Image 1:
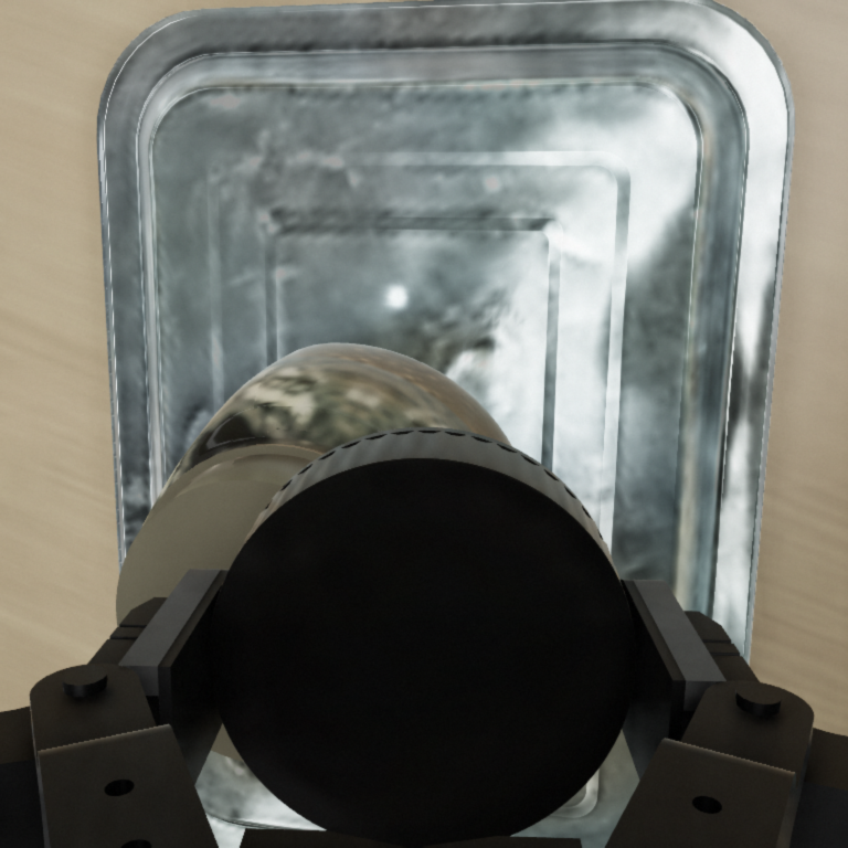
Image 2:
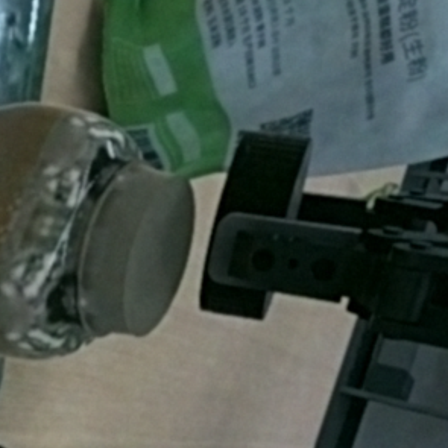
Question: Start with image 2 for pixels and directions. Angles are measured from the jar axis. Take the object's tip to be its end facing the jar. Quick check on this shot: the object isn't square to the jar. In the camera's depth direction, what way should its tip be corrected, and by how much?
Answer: Away from the camera, 10.4°

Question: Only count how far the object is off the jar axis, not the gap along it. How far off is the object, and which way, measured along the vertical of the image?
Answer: 15 mm toward the top

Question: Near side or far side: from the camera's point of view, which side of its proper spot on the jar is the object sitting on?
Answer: Far side

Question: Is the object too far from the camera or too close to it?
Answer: Too far from the camera, by 31 mm.

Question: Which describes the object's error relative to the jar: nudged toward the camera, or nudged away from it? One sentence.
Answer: It's nudged away from the camera.
